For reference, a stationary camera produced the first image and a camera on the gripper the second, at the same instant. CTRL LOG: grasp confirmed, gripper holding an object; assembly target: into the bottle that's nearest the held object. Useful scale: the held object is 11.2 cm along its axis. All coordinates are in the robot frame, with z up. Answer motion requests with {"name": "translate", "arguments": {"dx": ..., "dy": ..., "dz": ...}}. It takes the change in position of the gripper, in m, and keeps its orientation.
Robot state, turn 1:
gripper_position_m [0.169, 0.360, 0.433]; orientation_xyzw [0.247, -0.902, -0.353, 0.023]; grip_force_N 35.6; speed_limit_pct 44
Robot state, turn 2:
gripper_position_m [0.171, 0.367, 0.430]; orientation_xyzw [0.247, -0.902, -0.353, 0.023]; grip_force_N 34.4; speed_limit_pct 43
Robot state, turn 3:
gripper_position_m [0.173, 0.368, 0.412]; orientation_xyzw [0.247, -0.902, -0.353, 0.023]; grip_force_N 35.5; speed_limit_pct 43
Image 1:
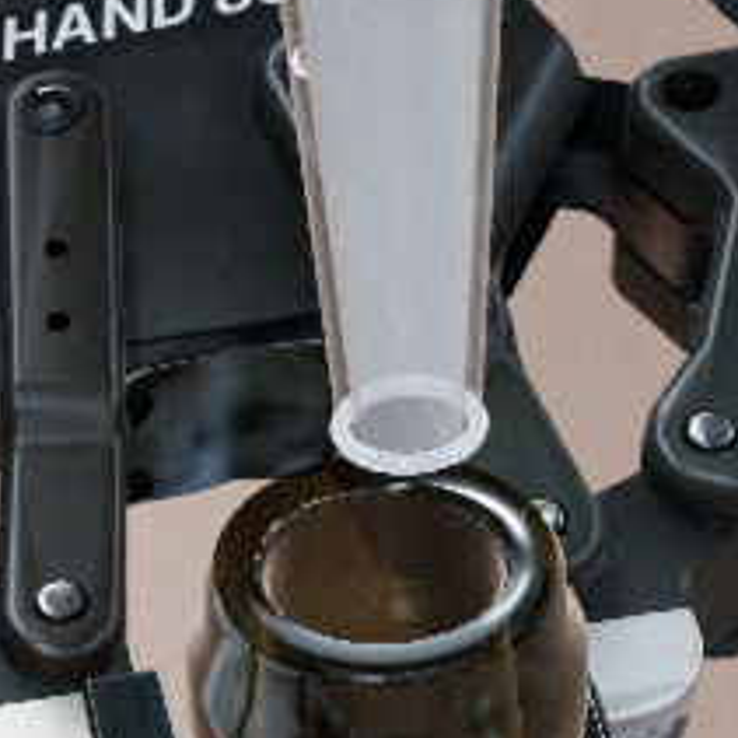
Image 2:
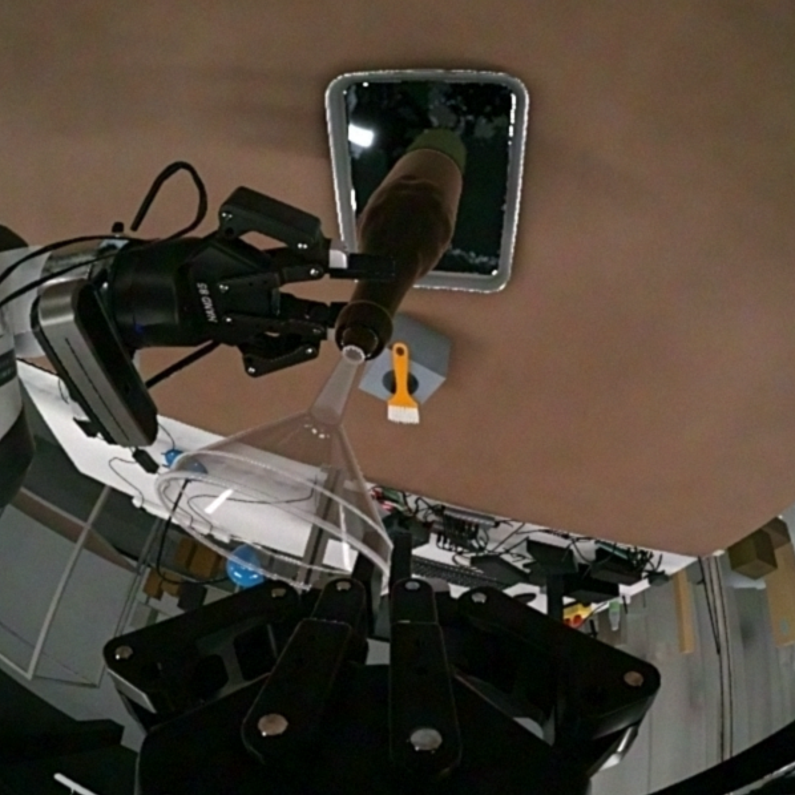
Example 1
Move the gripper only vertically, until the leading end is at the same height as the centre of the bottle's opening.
{"name": "translate", "arguments": {"dx": 0.000, "dy": 0.000, "dz": -0.013}}
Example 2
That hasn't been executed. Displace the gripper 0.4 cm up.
{"name": "translate", "arguments": {"dx": 0.000, "dy": 0.000, "dz": 0.004}}
